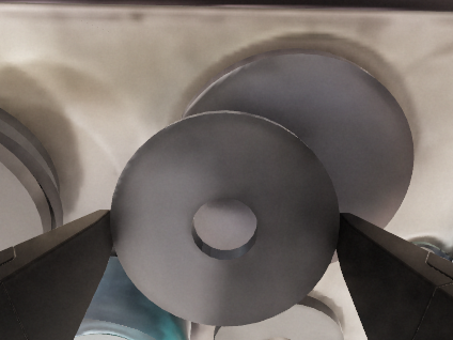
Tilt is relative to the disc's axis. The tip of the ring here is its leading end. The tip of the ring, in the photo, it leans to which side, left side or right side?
left
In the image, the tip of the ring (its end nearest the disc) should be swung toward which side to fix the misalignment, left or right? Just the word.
right
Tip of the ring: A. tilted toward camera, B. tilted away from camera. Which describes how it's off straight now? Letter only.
B
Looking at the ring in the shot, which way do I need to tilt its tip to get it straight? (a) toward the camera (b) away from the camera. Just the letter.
a
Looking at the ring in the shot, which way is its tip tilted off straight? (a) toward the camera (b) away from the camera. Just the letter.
b
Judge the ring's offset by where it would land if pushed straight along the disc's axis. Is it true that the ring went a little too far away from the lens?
No
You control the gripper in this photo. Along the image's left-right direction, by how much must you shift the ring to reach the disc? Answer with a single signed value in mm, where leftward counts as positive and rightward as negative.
-24.7 mm
